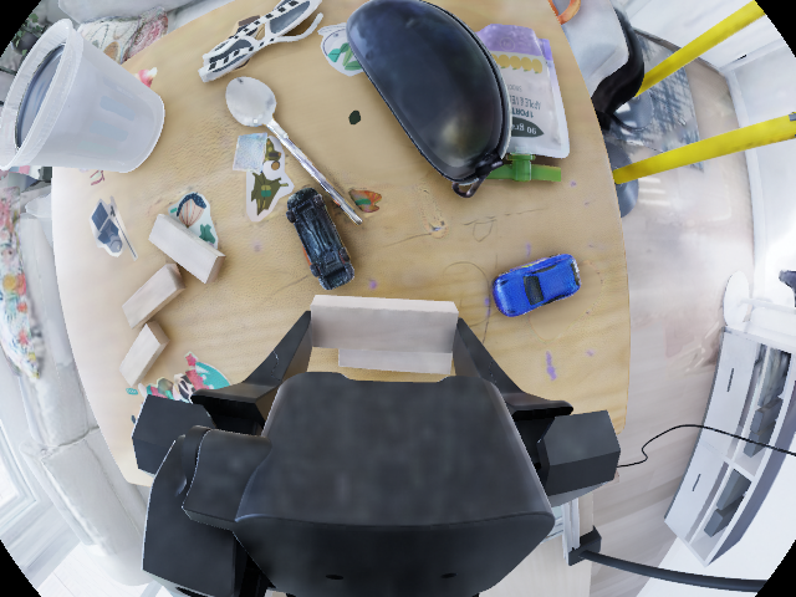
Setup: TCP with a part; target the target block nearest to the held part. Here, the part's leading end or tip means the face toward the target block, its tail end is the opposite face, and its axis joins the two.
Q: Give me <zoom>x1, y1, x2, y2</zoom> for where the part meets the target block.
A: <zoom>240, 170, 510, 440</zoom>
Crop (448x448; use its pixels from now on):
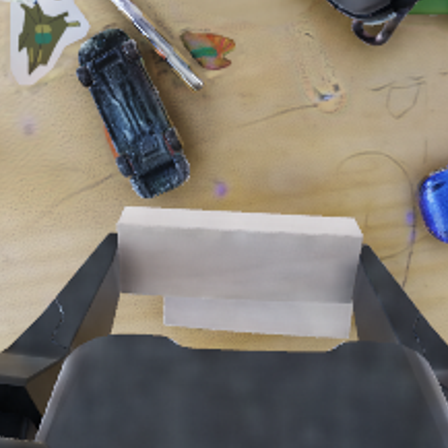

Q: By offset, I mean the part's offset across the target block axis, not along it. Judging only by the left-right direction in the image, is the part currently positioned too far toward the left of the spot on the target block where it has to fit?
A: Yes

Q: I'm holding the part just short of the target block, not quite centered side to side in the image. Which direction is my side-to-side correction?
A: Rightward.

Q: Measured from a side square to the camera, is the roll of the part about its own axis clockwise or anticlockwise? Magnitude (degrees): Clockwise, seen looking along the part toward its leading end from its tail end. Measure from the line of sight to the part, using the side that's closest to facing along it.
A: Clockwise, 5°

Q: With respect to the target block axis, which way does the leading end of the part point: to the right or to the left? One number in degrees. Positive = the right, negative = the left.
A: -4

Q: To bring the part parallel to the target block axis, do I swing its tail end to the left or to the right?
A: Left

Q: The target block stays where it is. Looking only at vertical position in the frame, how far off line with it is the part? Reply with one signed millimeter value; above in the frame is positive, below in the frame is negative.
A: +29.1 mm

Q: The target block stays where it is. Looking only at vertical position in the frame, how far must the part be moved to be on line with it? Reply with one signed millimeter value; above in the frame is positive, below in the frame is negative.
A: -29.1 mm

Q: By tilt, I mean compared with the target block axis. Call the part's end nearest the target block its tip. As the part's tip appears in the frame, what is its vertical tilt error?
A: Tip tilted up

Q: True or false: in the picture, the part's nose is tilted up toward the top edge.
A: True

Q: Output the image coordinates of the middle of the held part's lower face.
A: [238, 246]

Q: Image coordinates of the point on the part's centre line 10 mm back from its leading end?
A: [238, 260]

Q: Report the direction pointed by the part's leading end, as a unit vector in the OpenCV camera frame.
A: [-0.05, -0.39, 0.92]

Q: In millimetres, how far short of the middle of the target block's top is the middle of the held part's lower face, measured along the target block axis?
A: Can't tell exactly at this size: probably 15 to 38 mm. A closer look would settle it.

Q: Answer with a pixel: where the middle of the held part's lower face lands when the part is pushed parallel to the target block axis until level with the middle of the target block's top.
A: [242, 232]

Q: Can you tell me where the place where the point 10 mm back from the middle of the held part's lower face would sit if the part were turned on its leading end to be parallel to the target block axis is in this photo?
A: [236, 252]

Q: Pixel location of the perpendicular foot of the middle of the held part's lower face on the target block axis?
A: [256, 328]

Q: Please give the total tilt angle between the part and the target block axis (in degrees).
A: 15°
